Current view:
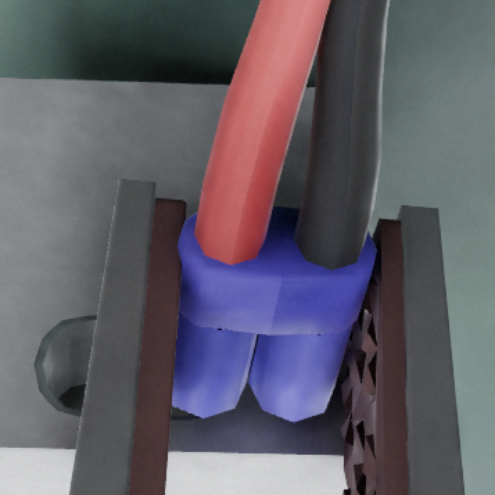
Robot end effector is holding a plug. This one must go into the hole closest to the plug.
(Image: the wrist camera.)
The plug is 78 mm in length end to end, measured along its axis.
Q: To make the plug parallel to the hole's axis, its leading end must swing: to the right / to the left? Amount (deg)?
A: 1 degree right
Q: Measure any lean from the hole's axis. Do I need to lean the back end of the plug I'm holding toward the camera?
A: Yes.
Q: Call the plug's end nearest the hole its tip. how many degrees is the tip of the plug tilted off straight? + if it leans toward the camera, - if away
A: +12°
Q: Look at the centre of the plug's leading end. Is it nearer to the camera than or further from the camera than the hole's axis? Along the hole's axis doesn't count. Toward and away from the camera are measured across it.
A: nearer
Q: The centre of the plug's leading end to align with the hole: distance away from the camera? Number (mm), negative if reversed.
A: 1.0
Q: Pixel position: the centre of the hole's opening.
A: (137, 366)
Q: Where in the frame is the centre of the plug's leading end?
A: (246, 386)
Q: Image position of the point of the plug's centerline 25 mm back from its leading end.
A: (280, 235)
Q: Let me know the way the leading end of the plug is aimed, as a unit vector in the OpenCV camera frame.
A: [-0.09, 0.68, 0.73]
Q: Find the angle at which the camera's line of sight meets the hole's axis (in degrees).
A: 22
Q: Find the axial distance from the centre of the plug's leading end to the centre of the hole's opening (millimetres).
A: 1.6
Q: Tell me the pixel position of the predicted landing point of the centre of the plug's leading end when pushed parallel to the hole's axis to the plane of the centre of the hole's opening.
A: (245, 392)
